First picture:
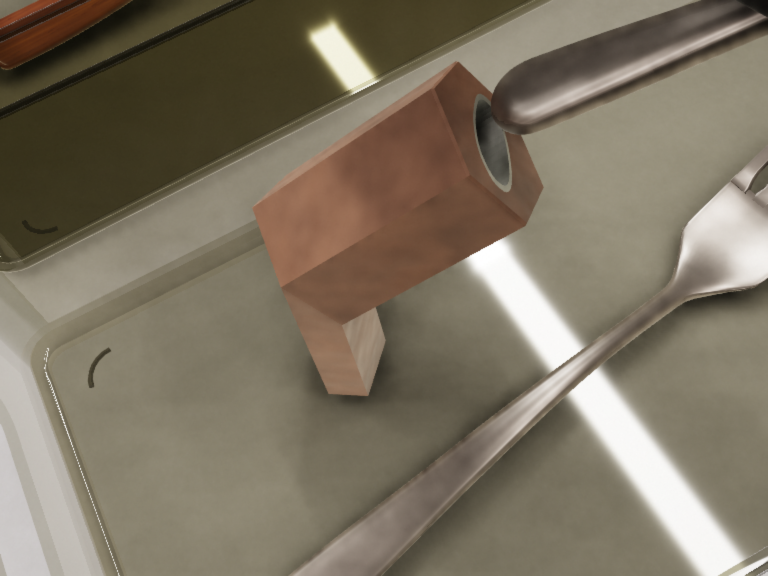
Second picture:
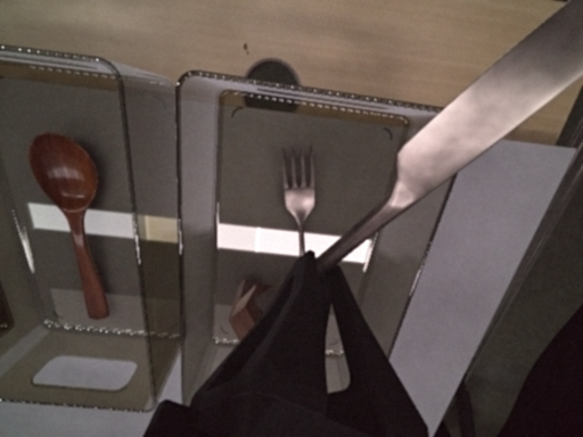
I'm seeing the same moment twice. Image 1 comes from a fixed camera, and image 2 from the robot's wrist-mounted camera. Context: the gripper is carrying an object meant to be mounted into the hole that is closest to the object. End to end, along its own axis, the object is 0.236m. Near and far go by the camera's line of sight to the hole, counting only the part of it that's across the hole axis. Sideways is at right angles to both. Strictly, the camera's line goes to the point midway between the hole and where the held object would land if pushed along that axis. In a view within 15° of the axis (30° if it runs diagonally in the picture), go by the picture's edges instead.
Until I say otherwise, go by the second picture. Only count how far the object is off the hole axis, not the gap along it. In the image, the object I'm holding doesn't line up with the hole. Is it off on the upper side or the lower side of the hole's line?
lower
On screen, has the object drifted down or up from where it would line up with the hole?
Down
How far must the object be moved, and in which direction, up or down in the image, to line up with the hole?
1.6 mm up
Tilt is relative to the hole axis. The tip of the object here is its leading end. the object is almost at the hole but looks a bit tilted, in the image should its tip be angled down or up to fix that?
its tip should be angled up.
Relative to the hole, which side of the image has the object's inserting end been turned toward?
Left
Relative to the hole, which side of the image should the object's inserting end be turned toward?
Right
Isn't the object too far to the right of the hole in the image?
No
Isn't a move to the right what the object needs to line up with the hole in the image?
Yes
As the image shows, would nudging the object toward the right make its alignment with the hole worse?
No
